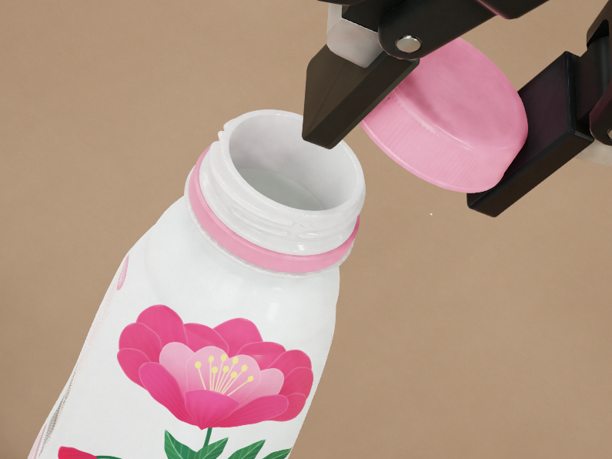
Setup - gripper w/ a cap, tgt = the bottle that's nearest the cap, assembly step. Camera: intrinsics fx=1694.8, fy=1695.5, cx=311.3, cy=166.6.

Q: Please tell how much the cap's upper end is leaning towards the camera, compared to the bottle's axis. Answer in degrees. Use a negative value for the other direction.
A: -4.4
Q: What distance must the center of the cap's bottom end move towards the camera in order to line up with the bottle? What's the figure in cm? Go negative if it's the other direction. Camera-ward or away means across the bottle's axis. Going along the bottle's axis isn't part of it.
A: 0.0
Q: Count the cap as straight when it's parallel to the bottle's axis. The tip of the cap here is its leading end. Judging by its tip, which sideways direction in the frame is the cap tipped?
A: Left
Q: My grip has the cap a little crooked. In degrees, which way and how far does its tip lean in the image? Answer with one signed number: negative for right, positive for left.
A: 9.8°
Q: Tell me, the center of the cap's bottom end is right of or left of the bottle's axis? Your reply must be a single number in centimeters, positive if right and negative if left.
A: +2.2
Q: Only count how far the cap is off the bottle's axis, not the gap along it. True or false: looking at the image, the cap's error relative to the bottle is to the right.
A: True
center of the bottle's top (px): [293, 160]
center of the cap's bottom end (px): [425, 121]
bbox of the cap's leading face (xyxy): [344, 52, 504, 192]
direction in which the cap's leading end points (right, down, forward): [-0.50, 0.65, 0.57]
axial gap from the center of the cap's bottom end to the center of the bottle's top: 2.6 cm
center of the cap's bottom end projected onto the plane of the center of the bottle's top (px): [382, 204]
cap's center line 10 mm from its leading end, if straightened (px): [443, 87]
